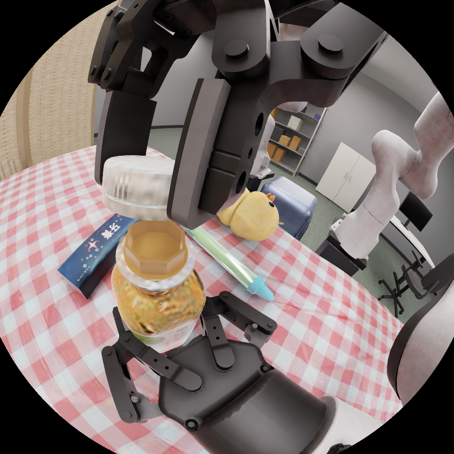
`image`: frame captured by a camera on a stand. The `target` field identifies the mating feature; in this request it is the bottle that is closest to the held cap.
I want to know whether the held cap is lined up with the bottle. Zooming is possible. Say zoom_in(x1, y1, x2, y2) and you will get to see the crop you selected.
zoom_in(60, 100, 260, 300)
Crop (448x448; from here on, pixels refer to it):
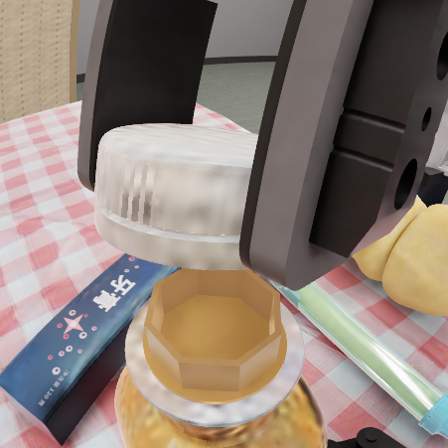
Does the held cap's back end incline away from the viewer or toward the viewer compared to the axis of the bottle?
Away
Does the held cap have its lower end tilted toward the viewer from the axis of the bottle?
Yes
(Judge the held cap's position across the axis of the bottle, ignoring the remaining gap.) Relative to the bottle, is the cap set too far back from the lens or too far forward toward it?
Too far forward toward the lens, 2.5 mm.
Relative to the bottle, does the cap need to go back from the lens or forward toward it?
Back from the lens, 2.5 mm.
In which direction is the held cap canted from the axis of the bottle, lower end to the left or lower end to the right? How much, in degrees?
4 deg left
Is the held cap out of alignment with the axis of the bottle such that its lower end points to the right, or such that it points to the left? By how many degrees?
4 deg left
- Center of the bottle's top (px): (214, 307)
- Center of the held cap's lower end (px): (202, 220)
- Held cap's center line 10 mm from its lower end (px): (211, 160)
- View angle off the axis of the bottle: 43 deg
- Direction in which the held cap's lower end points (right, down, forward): [-0.26, 0.87, 0.41]
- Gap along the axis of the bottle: 23.2 mm
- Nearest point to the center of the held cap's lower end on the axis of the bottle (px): (217, 212)
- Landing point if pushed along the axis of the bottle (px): (202, 316)
